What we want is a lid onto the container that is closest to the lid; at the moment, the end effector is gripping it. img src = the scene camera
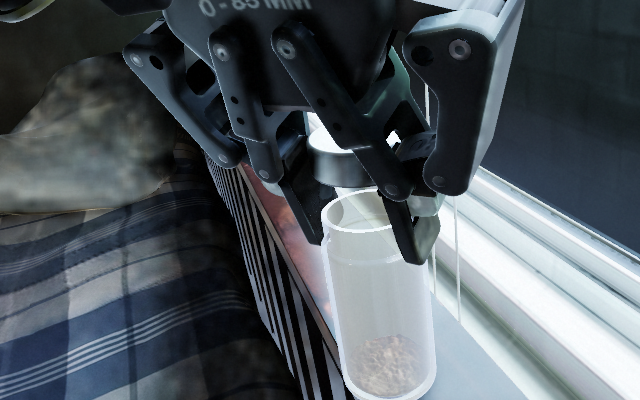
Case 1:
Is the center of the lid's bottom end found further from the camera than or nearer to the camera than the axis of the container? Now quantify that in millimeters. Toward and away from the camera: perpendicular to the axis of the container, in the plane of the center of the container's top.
Further, 4 mm
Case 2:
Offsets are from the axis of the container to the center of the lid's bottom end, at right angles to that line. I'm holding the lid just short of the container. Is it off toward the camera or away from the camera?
It's off away from the camera.
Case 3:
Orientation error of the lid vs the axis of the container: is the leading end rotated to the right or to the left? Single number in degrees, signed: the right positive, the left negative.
0
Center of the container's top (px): [368, 209]
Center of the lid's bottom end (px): [366, 163]
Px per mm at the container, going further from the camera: 1.1
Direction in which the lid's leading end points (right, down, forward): [0.16, 0.89, 0.43]
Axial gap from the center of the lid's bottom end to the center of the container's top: 18 mm
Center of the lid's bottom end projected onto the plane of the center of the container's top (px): [372, 203]
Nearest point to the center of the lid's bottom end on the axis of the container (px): [362, 168]
